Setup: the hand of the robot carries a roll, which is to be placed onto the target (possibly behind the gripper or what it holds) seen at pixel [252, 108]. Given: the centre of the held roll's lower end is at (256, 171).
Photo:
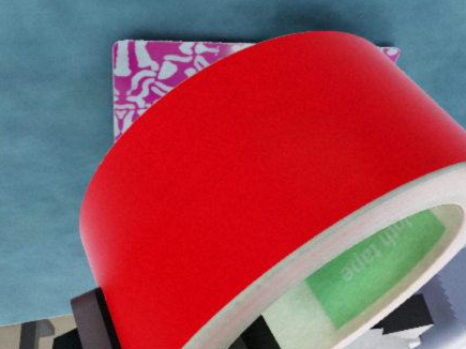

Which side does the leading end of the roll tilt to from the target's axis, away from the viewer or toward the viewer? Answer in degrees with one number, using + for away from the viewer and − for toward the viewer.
0.8
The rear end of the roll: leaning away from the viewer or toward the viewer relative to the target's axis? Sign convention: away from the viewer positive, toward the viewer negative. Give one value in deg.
-0.8
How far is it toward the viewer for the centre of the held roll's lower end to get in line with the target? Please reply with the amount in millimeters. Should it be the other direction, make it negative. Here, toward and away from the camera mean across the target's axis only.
-3
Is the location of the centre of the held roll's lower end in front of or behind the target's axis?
in front
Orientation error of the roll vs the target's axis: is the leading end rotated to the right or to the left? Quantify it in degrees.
18.0 degrees left
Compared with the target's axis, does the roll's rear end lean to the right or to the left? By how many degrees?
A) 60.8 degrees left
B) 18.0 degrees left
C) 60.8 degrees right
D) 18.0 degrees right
D
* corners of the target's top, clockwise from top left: (112, 42), (402, 48), (343, 150), (115, 163)
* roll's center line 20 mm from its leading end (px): (291, 224)
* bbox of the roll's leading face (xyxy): [80, 29, 391, 277]
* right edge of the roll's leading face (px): (391, 96)
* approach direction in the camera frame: [-0.22, -0.77, 0.60]
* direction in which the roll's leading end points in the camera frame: [-0.50, -0.65, 0.56]
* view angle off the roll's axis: 60.5 degrees
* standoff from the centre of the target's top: 25 mm
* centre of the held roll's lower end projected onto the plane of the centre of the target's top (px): (241, 105)
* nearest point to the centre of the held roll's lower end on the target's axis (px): (268, 173)
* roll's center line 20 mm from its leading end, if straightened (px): (269, 234)
